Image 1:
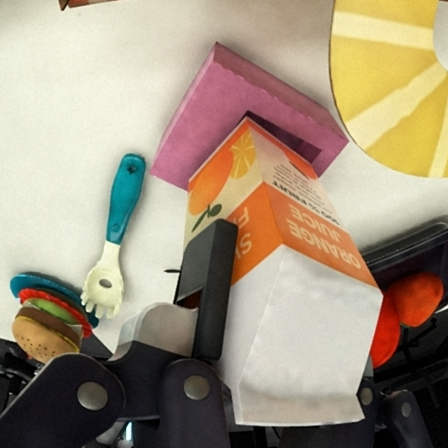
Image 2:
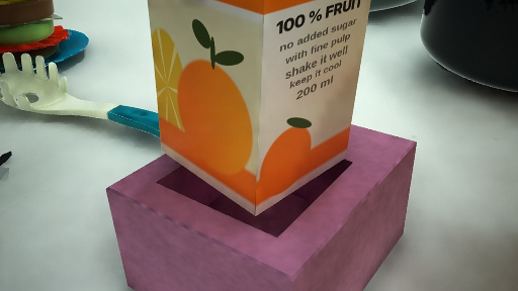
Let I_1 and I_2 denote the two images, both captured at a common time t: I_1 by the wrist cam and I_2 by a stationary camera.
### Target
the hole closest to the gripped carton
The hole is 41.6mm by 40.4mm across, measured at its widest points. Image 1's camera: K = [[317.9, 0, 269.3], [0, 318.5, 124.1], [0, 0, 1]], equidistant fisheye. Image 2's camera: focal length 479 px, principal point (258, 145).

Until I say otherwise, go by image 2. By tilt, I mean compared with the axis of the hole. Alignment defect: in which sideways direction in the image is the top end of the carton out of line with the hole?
Right
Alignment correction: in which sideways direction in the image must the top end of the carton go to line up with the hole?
Left
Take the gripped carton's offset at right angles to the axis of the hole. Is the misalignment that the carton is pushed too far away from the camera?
Yes
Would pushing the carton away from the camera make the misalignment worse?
Yes
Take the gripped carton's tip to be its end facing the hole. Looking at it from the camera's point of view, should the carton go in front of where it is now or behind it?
front
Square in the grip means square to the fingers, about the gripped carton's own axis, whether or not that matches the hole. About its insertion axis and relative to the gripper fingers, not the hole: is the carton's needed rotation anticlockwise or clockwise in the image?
anticlockwise
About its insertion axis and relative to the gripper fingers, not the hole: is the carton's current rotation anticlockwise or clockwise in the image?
clockwise
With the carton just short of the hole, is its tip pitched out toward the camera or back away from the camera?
Back away from the camera
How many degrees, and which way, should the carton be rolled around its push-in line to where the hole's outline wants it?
9° counterclockwise.
